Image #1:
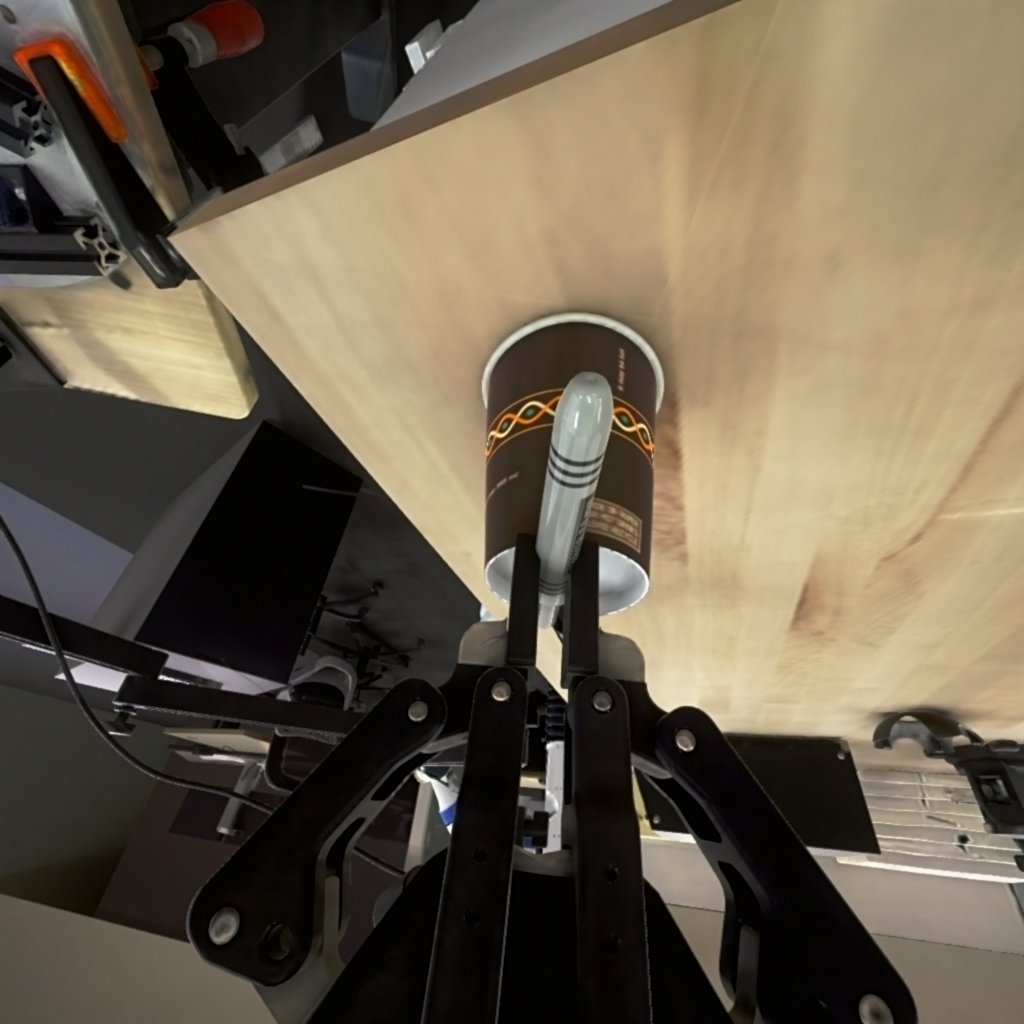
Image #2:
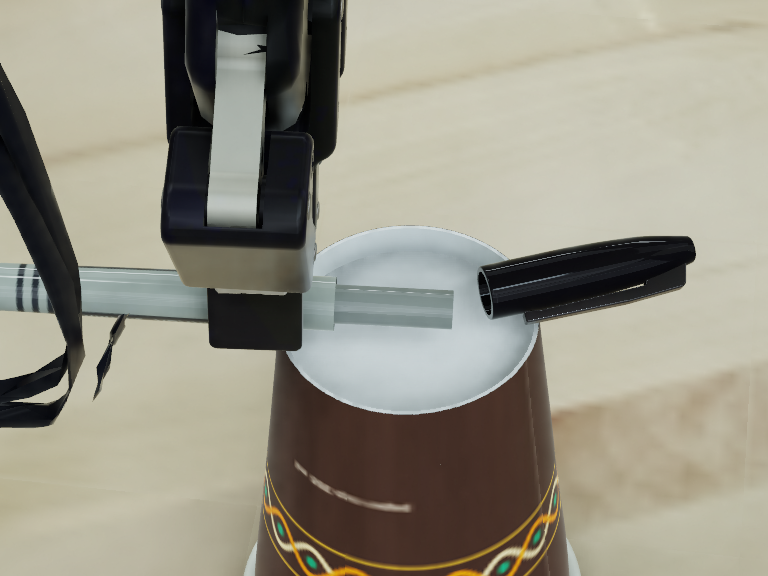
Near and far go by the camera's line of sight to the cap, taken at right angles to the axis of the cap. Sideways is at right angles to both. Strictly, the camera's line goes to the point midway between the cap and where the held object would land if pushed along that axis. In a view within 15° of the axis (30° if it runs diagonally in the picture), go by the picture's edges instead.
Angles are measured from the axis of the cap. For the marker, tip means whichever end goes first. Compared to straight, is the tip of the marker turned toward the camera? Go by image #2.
Yes
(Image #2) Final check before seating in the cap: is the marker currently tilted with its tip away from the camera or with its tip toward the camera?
It is tilted with its tip 10° toward the camera.
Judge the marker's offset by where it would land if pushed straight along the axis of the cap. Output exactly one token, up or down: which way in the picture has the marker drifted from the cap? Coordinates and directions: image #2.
down
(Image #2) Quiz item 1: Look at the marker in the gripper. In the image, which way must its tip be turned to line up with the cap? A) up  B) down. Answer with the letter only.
A
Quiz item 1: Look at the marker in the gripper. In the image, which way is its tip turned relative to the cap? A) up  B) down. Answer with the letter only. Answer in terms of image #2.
B
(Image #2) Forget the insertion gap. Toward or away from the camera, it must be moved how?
Away from the camera
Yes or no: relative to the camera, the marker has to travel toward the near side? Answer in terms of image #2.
No
